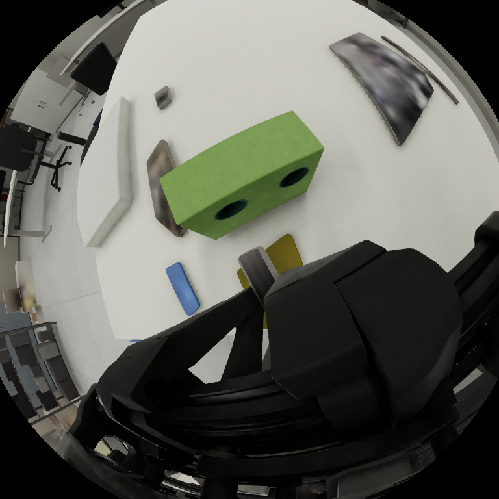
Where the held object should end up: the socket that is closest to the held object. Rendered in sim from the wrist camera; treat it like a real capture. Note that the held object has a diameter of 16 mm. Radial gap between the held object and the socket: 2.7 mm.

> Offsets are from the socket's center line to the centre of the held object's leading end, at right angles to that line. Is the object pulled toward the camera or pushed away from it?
pulled
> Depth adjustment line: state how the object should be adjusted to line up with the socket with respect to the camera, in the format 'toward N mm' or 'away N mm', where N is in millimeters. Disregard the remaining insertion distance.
away 11 mm
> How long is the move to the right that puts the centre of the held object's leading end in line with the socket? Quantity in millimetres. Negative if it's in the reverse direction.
2
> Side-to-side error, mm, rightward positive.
-2 mm
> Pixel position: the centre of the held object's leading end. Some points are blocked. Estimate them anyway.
(249, 251)
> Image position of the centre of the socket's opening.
(231, 210)
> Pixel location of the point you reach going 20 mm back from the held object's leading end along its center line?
(266, 283)
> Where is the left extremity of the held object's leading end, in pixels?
(236, 258)
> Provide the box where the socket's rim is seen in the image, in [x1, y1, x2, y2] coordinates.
[216, 200, 246, 219]
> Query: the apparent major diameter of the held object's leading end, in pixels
29 px
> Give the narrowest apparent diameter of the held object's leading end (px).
2 px
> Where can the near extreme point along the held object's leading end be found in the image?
(248, 250)
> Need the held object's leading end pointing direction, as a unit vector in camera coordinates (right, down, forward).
[-0.47, -0.88, 0.09]
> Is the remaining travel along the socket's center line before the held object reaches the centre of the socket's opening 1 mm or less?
No
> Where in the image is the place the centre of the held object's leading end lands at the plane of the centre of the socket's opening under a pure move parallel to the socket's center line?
(225, 206)
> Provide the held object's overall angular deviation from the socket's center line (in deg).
2°
